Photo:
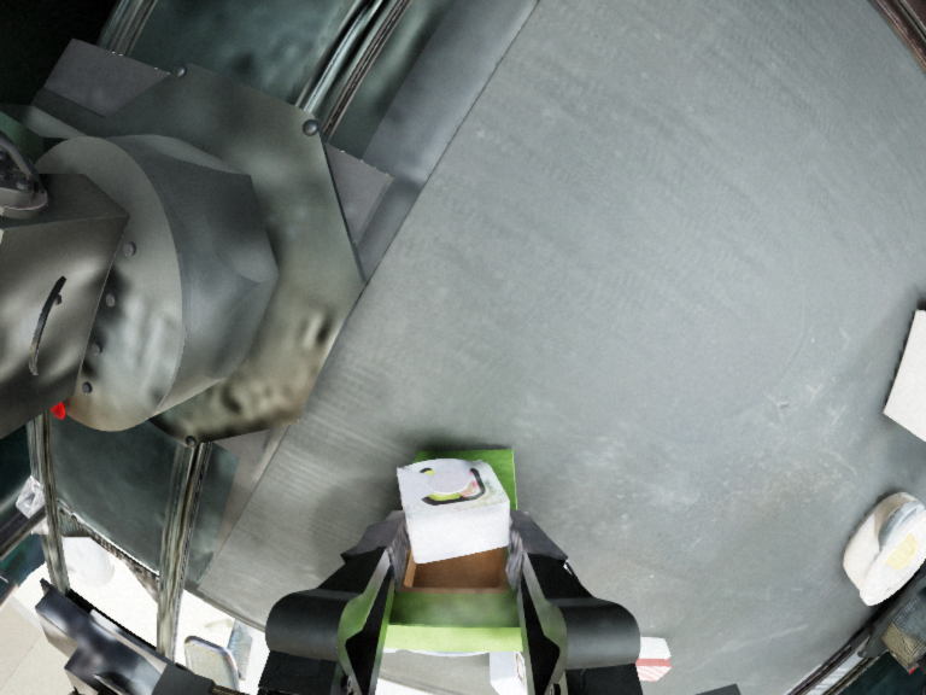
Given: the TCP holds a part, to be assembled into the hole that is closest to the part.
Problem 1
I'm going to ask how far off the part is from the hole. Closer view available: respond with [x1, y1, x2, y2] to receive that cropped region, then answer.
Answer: [350, 430, 540, 620]
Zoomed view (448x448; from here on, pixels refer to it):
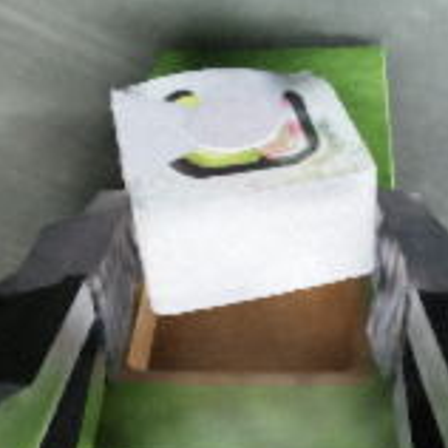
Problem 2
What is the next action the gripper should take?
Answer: Roll the part 17° clockwise, as seen from its back end. Then slide it straight in.
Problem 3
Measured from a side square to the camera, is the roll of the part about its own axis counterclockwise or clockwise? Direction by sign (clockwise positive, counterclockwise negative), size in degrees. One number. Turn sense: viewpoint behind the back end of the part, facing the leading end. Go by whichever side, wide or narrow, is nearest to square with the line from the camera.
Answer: -9
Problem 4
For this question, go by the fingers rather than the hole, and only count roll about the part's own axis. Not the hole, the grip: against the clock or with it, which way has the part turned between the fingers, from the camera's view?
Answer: against
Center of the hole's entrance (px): (247, 292)
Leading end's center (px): (242, 224)
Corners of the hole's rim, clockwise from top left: (159, 221), (352, 220), (354, 372), (126, 369)
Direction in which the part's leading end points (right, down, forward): [0.06, 0.95, 0.30]
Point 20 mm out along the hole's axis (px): (239, 211)
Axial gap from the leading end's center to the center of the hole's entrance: 16.7 mm
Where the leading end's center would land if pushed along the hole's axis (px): (248, 291)
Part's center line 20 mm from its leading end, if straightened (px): (233, 133)
